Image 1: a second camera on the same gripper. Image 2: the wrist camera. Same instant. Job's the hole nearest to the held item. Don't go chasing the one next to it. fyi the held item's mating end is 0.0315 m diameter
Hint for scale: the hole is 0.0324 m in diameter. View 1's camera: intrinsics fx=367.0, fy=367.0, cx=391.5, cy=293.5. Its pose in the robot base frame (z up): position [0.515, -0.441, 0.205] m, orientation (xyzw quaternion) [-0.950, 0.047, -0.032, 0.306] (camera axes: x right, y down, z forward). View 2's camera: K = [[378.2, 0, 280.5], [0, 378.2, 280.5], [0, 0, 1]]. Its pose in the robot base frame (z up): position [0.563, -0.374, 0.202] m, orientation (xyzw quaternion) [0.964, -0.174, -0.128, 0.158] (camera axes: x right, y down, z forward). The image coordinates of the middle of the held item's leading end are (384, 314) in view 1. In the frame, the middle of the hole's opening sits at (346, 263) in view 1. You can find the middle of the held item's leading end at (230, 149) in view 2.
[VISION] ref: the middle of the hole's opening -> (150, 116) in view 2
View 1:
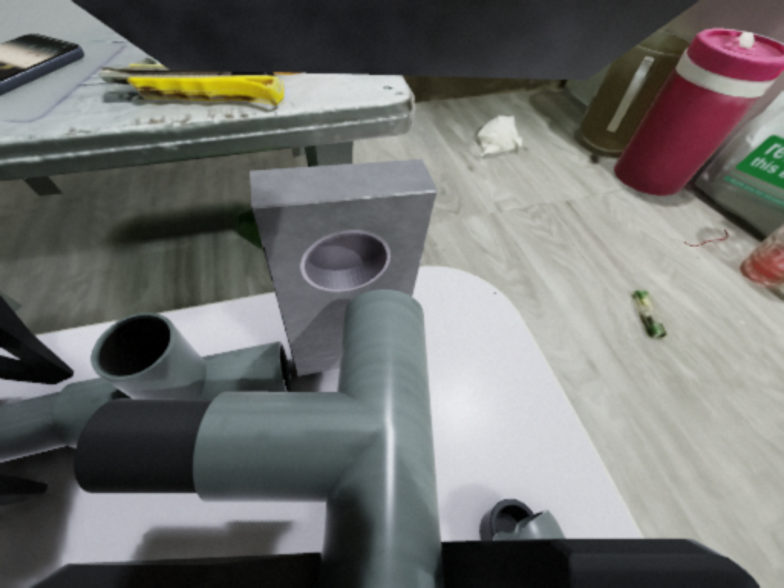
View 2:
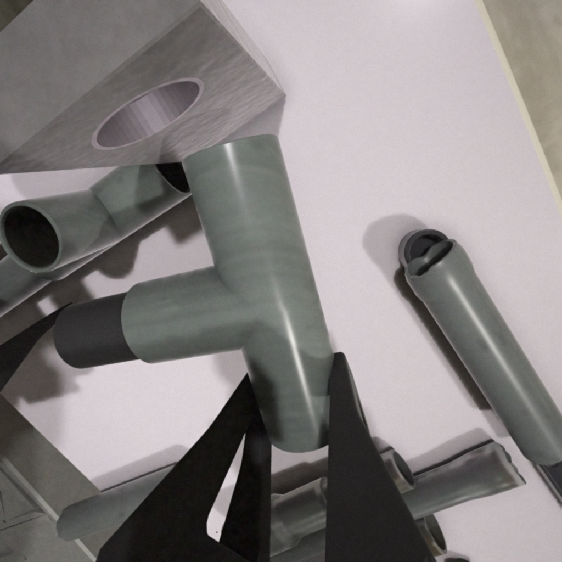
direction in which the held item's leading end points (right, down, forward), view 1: [0.00, -0.76, 0.65]

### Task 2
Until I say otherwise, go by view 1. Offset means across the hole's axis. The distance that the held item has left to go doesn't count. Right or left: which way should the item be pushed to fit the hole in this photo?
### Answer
It should be pushed to the left.

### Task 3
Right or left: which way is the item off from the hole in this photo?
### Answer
It's off to the right.
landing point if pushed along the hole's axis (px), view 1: (374, 281)
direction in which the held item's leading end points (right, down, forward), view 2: [-0.26, -0.94, -0.22]
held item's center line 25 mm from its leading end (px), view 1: (383, 370)

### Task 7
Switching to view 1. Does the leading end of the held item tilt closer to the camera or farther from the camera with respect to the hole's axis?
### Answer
farther

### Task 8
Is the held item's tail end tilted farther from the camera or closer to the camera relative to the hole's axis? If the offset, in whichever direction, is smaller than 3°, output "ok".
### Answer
closer
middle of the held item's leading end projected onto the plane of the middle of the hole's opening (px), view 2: (200, 98)
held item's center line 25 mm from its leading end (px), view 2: (251, 225)

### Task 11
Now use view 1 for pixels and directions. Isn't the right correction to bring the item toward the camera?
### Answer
Yes

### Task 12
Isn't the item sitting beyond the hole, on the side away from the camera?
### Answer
Yes

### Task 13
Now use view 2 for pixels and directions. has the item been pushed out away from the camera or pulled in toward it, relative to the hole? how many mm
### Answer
pushed out away from the camera, 9.9 mm

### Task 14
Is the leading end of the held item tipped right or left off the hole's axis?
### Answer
right

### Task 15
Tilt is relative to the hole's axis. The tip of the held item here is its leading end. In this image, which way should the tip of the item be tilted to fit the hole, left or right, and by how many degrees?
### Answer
Left, 15 degrees
